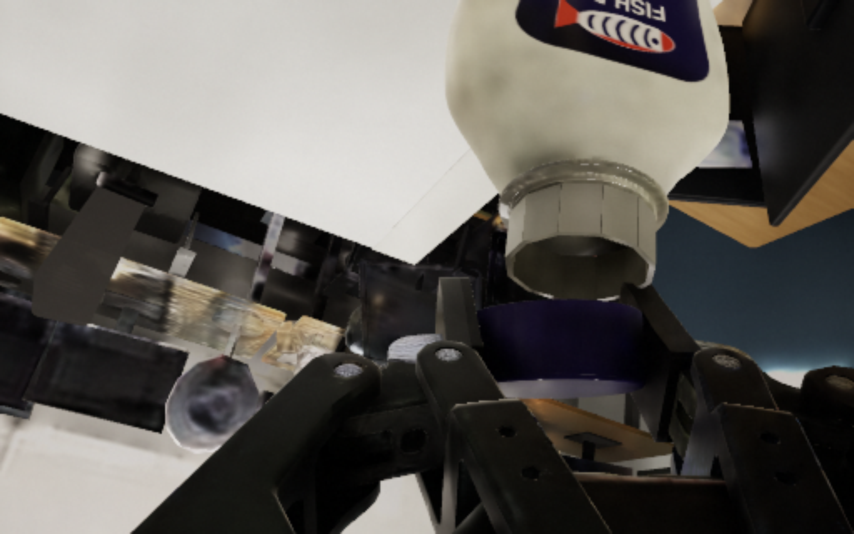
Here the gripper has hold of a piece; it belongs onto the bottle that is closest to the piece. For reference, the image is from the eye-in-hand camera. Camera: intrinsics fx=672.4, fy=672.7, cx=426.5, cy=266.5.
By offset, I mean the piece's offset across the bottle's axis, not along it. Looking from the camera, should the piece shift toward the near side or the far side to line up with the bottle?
Near side

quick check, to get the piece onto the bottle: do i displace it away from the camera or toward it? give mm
toward the camera, 2.8 mm

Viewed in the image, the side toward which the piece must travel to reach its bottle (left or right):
Right

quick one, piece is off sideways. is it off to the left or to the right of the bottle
to the left

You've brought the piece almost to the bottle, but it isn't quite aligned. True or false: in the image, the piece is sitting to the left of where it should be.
True

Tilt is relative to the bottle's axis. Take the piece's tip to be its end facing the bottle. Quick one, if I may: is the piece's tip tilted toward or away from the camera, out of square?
Toward

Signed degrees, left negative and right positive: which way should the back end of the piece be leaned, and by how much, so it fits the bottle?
-6°
